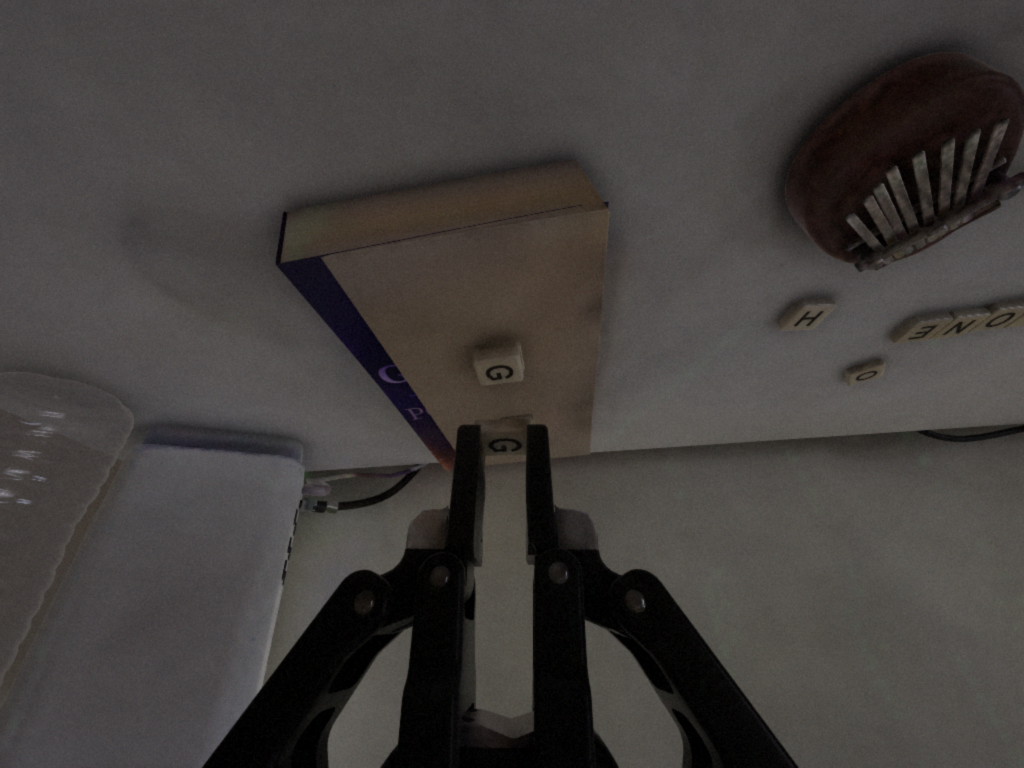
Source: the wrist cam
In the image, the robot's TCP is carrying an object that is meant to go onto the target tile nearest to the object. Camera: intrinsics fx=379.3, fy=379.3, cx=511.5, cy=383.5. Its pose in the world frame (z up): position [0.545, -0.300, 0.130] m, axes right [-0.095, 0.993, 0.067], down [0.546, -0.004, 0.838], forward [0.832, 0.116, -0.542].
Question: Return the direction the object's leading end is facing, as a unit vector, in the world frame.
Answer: [0.02, 0.07, -1.00]
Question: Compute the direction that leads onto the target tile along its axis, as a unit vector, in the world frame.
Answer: [0.00, 0.00, -1.00]
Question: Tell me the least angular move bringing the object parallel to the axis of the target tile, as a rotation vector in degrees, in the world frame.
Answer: [-4, 1, 0]
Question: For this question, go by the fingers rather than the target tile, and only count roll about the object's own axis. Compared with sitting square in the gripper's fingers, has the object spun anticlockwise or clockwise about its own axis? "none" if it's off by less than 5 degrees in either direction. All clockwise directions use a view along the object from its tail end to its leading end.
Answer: none
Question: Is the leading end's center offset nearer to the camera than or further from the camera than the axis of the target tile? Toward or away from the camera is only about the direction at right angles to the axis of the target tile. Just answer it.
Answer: Nearer
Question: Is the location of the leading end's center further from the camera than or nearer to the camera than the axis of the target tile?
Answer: Nearer
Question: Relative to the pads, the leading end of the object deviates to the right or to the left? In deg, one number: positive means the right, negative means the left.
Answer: 0
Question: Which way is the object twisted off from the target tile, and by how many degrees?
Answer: Clockwise, 6°
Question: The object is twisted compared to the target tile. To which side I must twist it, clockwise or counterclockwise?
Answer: Counterclockwise
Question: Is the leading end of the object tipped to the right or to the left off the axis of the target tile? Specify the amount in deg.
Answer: Right, 4 degrees
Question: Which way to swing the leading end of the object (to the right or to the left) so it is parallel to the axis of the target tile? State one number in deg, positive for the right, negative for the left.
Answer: -4
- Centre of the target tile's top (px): (499, 372)
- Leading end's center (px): (503, 432)
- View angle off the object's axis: 63 degrees
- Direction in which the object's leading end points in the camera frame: [0.00, -0.82, 0.57]
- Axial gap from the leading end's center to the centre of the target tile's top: 32.8 mm
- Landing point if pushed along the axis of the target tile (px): (499, 358)
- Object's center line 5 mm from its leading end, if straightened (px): (504, 445)
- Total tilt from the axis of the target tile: 4 degrees
